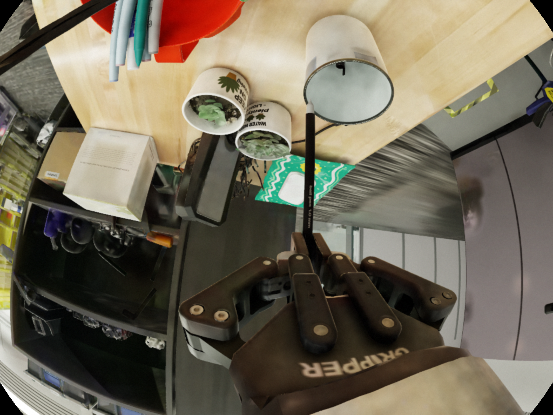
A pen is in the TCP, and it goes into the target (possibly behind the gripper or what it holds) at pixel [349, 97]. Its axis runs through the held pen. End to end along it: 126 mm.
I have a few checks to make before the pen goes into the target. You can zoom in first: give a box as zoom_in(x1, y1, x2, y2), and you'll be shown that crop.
zoom_in(220, 0, 510, 290)
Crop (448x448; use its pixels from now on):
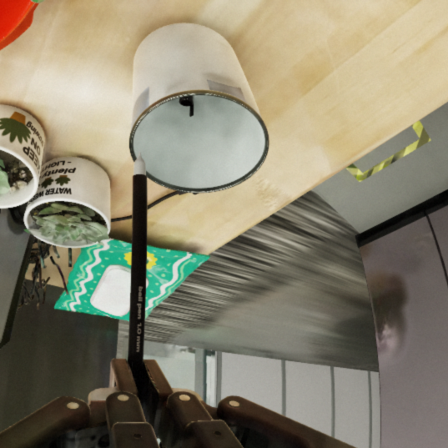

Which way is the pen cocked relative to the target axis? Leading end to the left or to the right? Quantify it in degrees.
right, 1°

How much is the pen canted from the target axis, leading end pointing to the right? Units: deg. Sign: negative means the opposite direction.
1

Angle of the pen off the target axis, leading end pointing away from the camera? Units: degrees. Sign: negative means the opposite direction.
-18

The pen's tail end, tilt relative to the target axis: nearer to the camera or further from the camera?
further

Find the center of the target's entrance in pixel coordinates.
(200, 149)

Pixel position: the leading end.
(139, 151)

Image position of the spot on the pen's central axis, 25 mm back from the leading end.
(139, 195)

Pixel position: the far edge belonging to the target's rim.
(198, 192)

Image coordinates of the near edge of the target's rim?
(200, 95)

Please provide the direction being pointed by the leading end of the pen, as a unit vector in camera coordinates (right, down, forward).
[0.04, -1.00, 0.01]

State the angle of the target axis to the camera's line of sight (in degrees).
44°

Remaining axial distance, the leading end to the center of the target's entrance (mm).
2.7 mm

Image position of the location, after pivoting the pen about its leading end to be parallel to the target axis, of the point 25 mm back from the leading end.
(139, 187)

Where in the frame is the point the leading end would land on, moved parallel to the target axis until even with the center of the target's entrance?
(139, 148)
